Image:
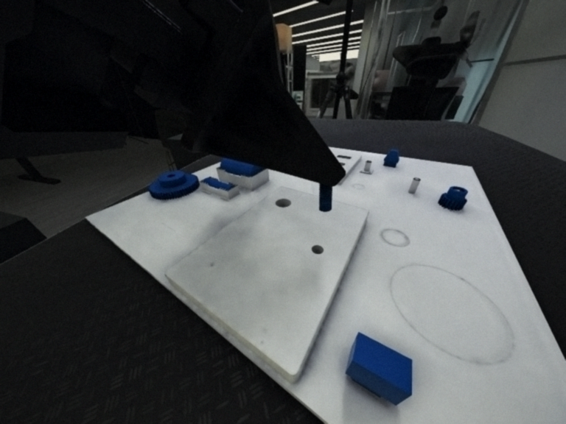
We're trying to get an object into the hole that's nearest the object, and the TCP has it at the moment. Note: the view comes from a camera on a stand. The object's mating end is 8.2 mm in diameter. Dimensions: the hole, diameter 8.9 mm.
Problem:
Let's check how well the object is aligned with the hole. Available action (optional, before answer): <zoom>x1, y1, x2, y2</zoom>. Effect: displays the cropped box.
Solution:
<zoom>270, 180, 380, 290</zoom>
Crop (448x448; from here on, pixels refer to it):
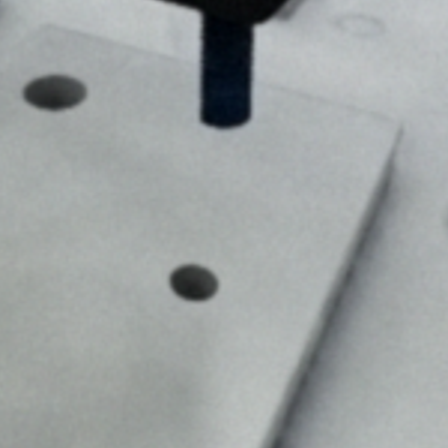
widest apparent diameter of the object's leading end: 51 px
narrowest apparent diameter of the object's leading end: 21 px
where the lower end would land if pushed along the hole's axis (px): [206, 270]
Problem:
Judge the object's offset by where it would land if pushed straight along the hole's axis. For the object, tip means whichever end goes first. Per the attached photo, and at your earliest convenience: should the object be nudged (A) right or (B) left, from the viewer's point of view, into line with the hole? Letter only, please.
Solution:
B
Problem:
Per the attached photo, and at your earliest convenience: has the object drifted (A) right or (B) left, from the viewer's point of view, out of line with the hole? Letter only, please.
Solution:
A
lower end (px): [225, 118]
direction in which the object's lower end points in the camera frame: [0.08, 0.90, 0.43]
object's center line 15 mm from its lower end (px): [227, 31]
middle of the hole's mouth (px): [194, 282]
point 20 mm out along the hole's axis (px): [203, 201]
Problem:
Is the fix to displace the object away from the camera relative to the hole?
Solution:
No
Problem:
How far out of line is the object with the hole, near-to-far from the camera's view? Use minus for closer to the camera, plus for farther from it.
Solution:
+3.6 mm
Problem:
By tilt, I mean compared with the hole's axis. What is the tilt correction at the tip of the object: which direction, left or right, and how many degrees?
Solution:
Left, 5°
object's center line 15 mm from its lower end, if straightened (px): [235, 37]
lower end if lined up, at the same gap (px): [211, 129]
